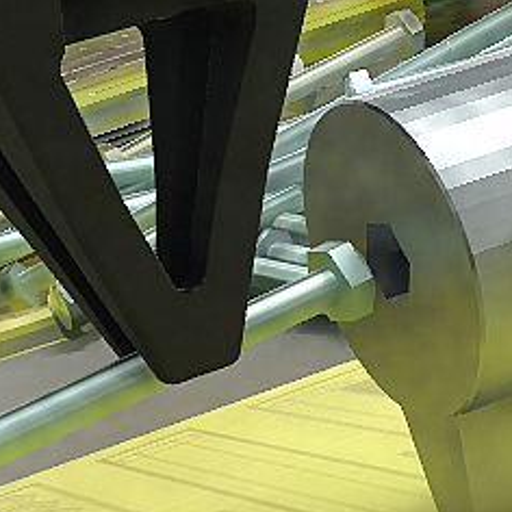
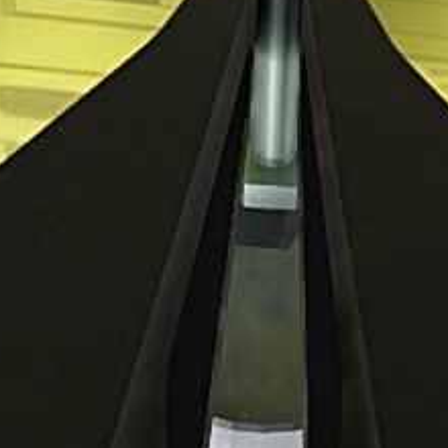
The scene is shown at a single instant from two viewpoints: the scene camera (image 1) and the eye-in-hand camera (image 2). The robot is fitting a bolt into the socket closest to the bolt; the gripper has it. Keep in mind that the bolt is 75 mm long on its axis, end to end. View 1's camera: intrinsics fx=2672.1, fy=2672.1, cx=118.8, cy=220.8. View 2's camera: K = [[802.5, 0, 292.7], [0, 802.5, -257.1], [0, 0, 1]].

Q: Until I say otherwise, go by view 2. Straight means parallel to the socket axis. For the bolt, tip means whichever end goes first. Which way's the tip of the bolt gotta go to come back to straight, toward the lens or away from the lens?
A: Away
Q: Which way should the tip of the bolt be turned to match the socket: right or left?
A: Left
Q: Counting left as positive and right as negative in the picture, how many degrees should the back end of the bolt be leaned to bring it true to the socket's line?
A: -3°
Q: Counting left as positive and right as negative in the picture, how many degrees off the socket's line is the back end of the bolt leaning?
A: 3°
